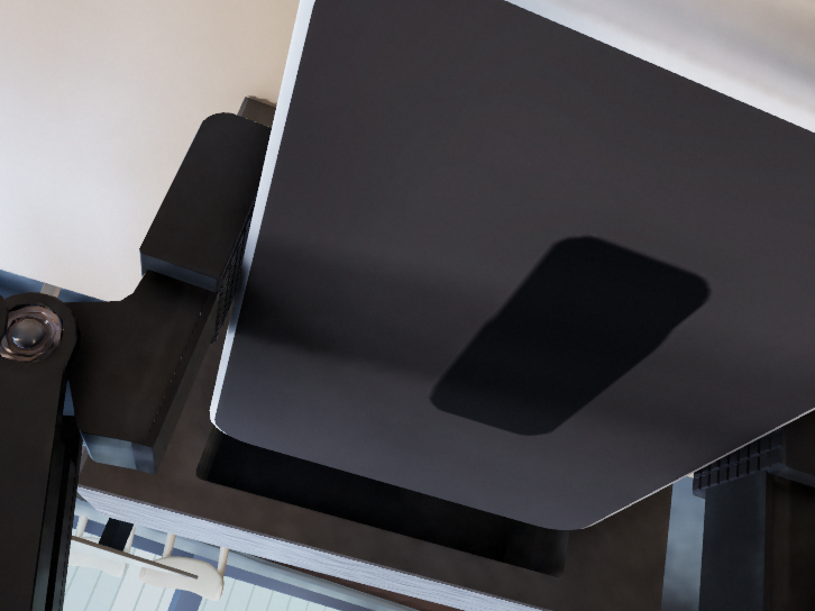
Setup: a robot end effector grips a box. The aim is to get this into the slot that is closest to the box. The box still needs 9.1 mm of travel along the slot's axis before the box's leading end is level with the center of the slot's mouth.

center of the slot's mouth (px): [401, 468]
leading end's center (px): [409, 435]
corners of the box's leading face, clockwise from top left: [259, 336], [568, 433], [558, 534], [221, 438]
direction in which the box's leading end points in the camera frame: [-0.35, 0.51, 0.79]
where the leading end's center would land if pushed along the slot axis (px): [397, 446]
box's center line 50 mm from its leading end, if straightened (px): [514, 338]

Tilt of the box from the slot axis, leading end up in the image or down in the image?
down

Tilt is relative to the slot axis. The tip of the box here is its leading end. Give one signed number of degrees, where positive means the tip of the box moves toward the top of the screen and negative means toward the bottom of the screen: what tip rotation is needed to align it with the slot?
8

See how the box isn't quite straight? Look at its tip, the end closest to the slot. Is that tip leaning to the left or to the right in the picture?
Left

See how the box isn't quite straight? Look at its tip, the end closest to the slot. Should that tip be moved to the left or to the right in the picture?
Right

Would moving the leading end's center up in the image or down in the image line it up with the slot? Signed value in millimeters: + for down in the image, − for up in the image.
3.5

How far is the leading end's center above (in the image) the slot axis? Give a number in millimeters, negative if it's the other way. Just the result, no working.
3.5
